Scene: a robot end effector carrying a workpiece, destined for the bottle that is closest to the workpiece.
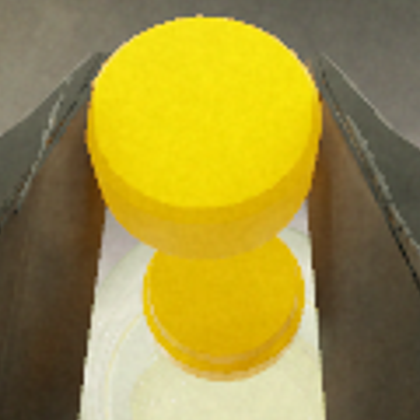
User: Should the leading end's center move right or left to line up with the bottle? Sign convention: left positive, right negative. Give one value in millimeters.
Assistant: -2
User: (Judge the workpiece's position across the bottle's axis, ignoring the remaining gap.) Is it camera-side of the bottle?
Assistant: No.
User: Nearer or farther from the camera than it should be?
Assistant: farther
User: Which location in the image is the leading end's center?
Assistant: (204,159)
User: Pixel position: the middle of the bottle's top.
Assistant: (223,282)
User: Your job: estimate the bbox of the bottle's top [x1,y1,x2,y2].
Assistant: [149, 214, 297, 355]
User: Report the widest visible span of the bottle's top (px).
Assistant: 150 px
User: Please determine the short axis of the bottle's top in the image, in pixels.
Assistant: 140 px
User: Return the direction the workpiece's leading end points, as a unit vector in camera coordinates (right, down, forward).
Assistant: [0.02, 0.57, 0.82]
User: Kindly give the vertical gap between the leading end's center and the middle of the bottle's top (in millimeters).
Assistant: 33 mm
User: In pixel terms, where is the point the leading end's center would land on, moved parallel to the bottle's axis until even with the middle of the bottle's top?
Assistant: (210,233)
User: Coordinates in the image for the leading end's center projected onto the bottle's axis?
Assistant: (219,219)
